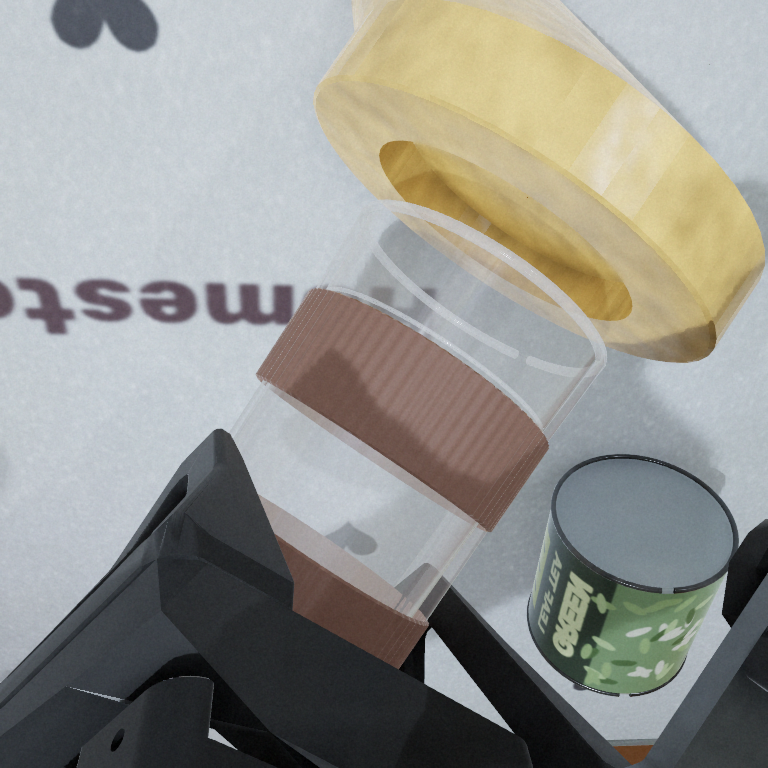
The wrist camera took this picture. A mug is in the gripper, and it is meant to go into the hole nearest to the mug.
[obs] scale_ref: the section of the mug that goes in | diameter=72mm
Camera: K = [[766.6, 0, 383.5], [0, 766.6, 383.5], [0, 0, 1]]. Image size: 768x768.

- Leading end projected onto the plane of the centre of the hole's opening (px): [508, 248]
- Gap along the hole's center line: 13.0 mm
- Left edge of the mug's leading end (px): [362, 212]
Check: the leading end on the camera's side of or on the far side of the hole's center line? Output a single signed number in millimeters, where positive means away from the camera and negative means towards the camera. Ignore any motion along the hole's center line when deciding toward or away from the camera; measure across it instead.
4.5
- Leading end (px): [480, 290]
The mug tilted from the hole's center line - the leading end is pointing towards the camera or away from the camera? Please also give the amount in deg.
5.5 degrees away
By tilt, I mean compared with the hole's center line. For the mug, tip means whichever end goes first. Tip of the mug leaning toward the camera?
No
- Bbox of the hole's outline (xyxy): [379, 141, 632, 320]
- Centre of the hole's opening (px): [500, 237]
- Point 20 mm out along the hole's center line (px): [455, 303]
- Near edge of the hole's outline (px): [527, 194]
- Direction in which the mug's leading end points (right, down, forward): [0.55, -0.82, 0.13]
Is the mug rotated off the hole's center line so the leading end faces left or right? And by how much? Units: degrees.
0.4 degrees left
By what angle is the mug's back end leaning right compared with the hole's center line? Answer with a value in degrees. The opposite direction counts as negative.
0.4
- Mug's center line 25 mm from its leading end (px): [426, 371]
